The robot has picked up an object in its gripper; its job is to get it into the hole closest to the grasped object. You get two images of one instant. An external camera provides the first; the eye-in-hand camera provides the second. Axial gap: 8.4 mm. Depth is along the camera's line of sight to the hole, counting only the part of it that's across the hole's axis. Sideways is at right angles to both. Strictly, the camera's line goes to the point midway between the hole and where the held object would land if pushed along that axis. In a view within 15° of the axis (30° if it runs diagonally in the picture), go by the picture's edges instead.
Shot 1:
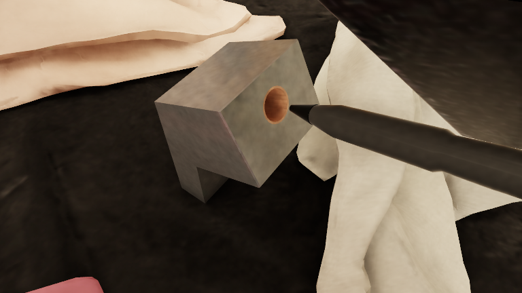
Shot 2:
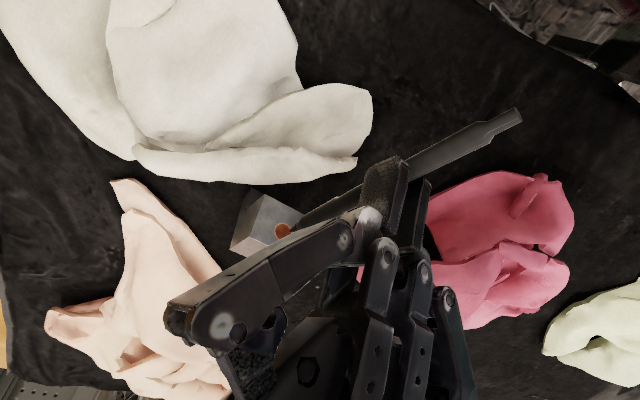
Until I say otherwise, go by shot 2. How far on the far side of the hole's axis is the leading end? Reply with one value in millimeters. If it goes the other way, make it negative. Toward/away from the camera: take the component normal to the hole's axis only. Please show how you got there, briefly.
Shot 2: leading end at (290, 231), hole at (283, 232)
Shot 1: leading end at (291, 107), hole at (276, 105)
Let g be the gap along the axis, d the offset away from shot 2's camera, and s the offset downward in shot 2
s ≈ 1.8 mm
In shot 2 it looks 4.6 mm out along the axis: 0.52 g + 0.85 d - 0.01 s = 4.6
In shot 1 it looks 5.1 mm out along the axis: 0.75 g + 0.02 d - 0.66 s = 5.1
Solving: g = 8.4 mm, d = 0.3 mm
Answer: +0.3

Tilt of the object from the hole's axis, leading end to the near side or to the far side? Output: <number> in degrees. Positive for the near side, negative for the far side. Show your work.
If it were straight, the object would be seen about 33° from end-on
It's seen about 40° from end-on
Its tail end leans 40 - 33 = 7° to the far side, so its leading end points to the near side
Answer: +7

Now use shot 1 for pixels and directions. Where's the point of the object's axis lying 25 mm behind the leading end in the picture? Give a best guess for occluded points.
(355, 126)

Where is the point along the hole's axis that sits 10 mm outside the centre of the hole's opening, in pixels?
(298, 107)

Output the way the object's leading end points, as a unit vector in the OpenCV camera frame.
[-0.68, -0.28, 0.67]

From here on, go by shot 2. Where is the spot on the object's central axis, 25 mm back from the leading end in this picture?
(313, 219)

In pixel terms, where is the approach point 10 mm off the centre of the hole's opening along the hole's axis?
(290, 228)

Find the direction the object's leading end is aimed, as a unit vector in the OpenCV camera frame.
[-0.63, 0.36, 0.68]

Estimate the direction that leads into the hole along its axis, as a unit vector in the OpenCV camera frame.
[-0.54, 0.34, 0.77]

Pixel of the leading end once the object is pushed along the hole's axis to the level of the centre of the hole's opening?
(284, 234)

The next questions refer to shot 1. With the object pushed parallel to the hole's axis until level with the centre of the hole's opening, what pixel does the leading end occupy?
(272, 105)

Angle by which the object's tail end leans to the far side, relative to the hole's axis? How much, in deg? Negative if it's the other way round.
-1

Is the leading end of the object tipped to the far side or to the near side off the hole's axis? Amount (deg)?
1 degree to the far side

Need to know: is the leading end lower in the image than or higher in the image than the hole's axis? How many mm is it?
0.4 mm lower

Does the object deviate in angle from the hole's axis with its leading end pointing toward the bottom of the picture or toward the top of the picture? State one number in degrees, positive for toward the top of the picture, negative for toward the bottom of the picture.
+7

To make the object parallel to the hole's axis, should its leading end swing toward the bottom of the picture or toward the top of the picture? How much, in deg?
7 degrees down
